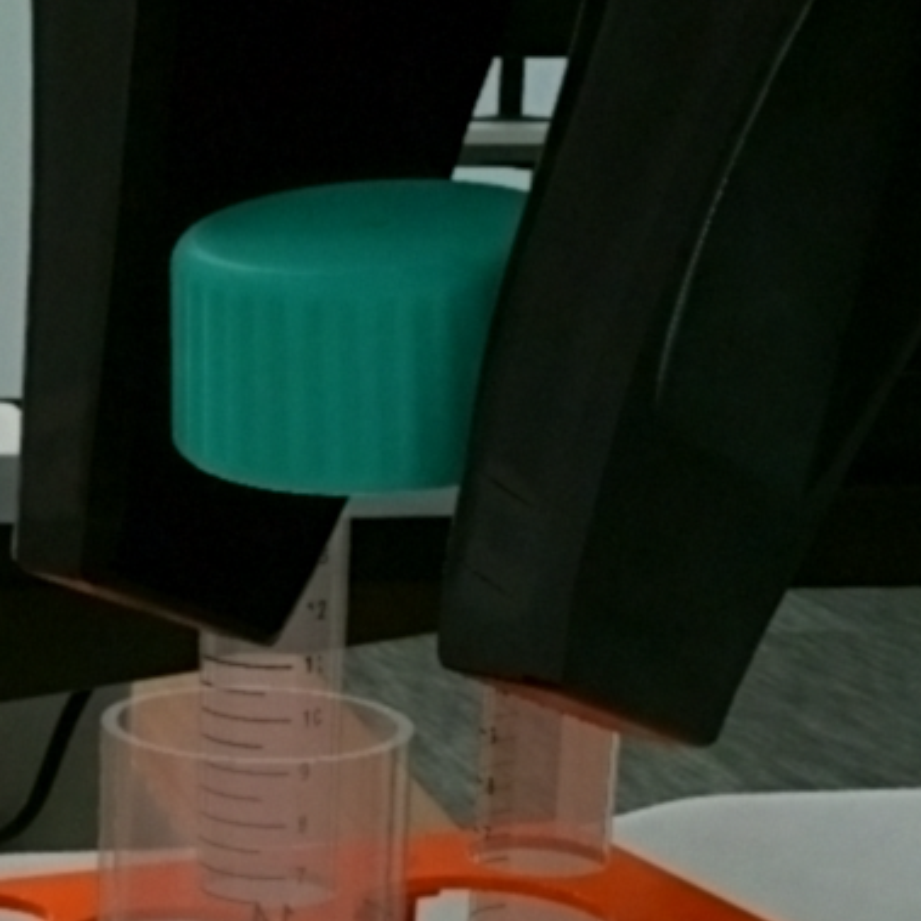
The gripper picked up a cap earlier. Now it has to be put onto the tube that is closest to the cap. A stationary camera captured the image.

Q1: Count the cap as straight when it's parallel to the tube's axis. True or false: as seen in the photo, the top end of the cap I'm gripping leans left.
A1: True

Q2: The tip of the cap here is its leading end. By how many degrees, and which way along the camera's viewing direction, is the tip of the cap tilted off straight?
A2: 10.6° away from the camera

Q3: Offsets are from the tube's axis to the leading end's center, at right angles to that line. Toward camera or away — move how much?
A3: 0.9 mm away from the camera.

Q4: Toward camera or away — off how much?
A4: 0.9 mm toward the camera.

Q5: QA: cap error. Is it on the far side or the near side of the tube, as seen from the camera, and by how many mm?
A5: Near side, 0.9 mm

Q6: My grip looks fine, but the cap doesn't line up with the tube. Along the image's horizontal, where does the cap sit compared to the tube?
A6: To the right of it.

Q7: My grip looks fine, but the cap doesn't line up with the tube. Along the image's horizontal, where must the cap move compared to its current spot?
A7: To the left of it.

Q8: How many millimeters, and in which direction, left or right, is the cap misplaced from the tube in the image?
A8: 5.7 mm, right
